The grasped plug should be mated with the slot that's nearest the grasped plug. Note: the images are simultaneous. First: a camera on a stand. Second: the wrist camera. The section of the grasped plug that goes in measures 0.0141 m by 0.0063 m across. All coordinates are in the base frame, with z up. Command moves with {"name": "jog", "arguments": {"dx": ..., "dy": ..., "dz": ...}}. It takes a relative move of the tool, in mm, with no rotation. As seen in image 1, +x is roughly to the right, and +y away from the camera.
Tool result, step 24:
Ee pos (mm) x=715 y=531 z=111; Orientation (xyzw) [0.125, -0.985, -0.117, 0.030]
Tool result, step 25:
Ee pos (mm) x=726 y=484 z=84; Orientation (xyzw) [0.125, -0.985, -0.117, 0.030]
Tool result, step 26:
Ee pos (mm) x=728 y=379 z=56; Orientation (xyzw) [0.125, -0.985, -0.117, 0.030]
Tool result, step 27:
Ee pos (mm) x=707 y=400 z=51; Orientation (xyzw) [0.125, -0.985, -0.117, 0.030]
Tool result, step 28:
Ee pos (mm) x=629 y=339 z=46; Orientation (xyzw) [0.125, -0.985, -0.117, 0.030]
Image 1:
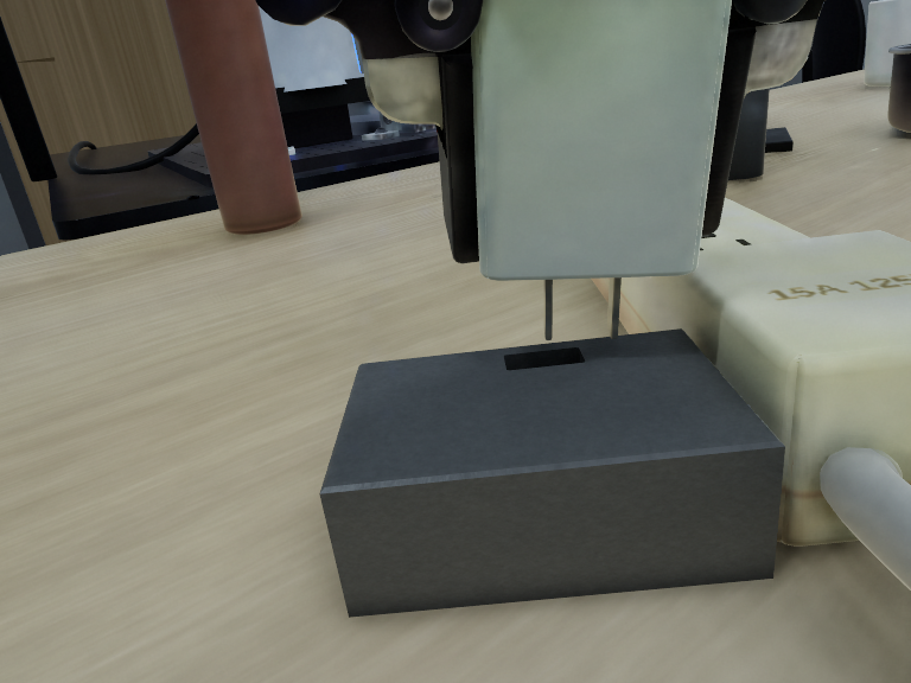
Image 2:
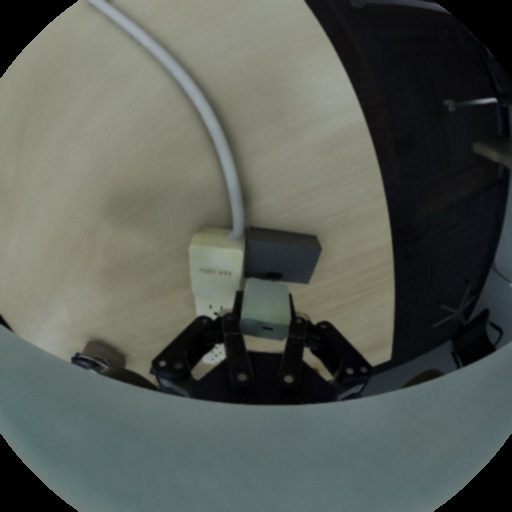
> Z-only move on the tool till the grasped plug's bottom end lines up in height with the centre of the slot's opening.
{"name": "jog", "arguments": {"dx": 0, "dy": 0, "dz": -3}}
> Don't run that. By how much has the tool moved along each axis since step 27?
x=-78 y=-61 z=-5
